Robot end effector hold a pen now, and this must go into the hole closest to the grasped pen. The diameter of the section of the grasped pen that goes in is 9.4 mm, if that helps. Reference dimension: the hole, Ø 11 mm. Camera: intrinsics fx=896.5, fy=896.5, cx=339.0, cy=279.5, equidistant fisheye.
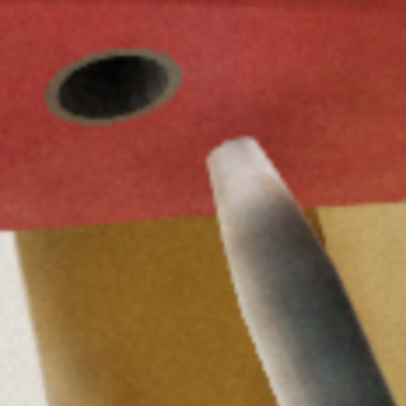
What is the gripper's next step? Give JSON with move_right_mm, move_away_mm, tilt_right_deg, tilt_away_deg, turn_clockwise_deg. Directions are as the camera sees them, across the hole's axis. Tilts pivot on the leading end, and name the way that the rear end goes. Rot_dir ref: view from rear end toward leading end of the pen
{"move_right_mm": -10.5, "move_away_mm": -13.3, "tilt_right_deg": -7, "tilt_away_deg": 0, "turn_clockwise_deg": 0}
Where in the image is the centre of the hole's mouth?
[113, 88]
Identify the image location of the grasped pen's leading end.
[231, 152]
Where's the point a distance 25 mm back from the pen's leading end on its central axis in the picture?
[319, 360]
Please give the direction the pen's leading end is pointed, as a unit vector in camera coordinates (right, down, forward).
[-0.39, -0.88, 0.26]
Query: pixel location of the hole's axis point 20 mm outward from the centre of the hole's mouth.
[152, 277]
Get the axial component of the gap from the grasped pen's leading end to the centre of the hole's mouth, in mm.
3.3 mm
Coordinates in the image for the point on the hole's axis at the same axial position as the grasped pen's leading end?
[119, 117]
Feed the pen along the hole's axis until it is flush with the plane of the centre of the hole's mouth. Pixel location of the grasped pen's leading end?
[225, 126]
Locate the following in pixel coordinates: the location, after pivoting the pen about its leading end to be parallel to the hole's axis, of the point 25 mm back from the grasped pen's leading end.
[289, 369]
